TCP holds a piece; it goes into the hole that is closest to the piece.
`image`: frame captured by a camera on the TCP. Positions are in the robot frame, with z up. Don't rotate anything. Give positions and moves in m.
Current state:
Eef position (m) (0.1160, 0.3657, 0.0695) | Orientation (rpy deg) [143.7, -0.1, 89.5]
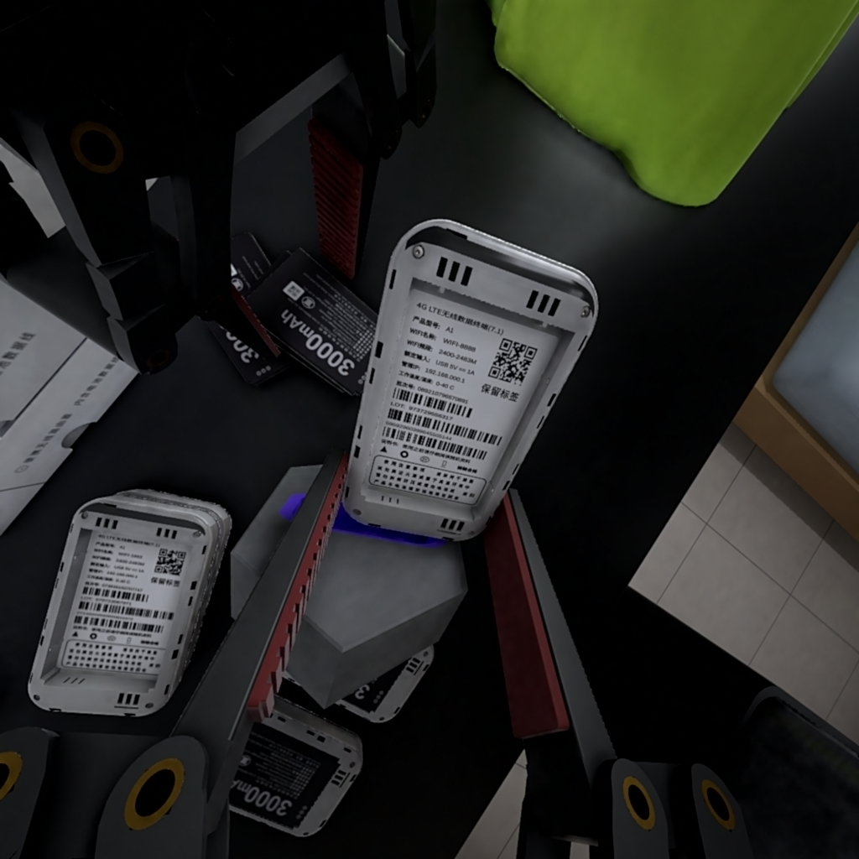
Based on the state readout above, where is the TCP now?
(0.1160, 0.3657, 0.0695)
